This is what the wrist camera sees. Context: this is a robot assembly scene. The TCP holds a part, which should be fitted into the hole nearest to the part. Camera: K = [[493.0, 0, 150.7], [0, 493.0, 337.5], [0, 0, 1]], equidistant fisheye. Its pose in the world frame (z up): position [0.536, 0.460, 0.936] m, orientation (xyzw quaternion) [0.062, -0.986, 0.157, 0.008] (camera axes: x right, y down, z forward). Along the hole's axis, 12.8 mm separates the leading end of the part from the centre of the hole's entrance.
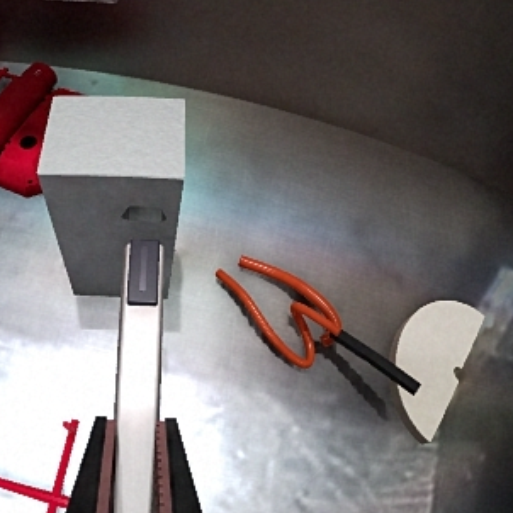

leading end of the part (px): (144, 243)
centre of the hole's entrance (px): (143, 214)
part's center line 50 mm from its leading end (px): (138, 362)
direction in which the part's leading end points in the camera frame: [0.04, -0.95, 0.31]
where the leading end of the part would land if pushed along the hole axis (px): (145, 217)

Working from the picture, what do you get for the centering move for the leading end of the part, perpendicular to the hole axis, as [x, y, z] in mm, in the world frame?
[0.9, 0.1, 2.4]

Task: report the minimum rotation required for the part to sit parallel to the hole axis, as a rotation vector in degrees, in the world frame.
[0, 0, 0]

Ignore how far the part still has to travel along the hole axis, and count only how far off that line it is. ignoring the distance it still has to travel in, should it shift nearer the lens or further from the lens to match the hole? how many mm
nearer the lens, 2 mm

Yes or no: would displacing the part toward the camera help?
Yes

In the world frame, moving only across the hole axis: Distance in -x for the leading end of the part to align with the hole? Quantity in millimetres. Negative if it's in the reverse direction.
-1
